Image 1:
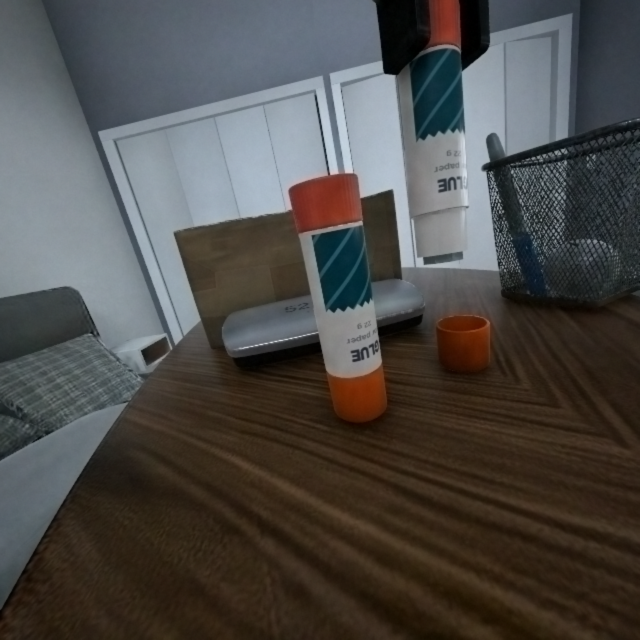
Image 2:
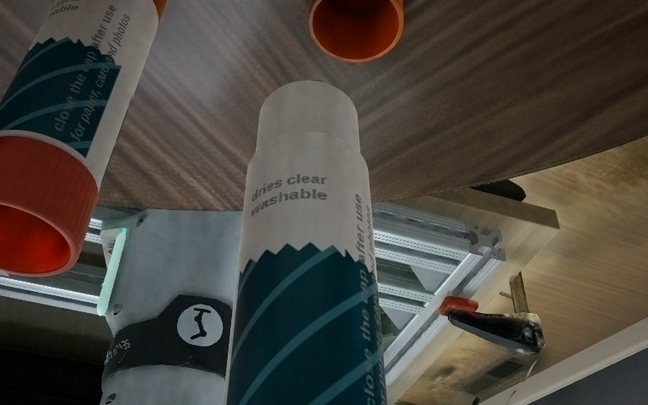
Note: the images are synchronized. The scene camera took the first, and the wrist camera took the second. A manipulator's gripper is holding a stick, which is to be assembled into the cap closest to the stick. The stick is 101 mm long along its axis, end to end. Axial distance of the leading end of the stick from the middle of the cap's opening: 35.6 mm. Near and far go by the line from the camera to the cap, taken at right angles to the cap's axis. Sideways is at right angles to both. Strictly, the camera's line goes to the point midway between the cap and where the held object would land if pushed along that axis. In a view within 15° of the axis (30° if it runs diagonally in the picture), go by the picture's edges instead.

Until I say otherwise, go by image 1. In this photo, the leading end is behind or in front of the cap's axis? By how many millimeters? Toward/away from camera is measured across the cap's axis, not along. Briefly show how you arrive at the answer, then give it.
Image 1: leading end at [442, 261], cap at [461, 323]
Image 2: leading end at [308, 110], cap at [355, 24]
Let g be the gap along the axis, d the offset away from image 1's camera, and s the offset to the right in image 1
s ≈ -7.4 mm
In image 1 it looks 30.7 mm out along the axis: 0.94 g + 0.35 d + 0.01 s = 30.7
In image 2 it looks 20.3 mm out along the axis: 0.58 g - 0.55 d + 0.6 s = 20.3
Solving: g = 35.5 mm, d = -7.5 mm
Final answer: In front, 7.5 mm
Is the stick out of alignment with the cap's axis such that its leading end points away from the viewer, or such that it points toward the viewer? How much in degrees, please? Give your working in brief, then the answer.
If it were straight, the stick would be seen about 81° from end-on
It's seen about 87° from end-on
Its back end leans 87 - 81 = 6° away from the viewer, so its leading end points toward the viewer
Final answer: Toward, 6 deg
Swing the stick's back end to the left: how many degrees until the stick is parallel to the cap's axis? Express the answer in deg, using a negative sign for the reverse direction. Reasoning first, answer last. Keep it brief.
Leading end at [442, 261]
50 mm back along its center line: [433, 153]
If it were straight, that would be at [435, 149]
The difference has a component of 2.3 px to the left
At about 2.46 px/mm, that's 2.3 / 2.46 = 0.9 mm
Its back end leans asin(0.9 / 50) = 1° that way, so its leading end points to the right
Final answer: -1
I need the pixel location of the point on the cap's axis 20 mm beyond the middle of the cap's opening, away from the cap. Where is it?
[459, 287]
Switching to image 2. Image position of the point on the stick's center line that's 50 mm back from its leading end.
[306, 276]
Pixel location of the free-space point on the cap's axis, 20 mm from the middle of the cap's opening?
[353, 71]
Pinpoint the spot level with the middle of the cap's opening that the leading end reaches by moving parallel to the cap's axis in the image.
[317, 21]
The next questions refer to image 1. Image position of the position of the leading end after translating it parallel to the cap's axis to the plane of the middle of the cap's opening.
[446, 328]
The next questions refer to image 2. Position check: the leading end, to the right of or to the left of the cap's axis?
Left
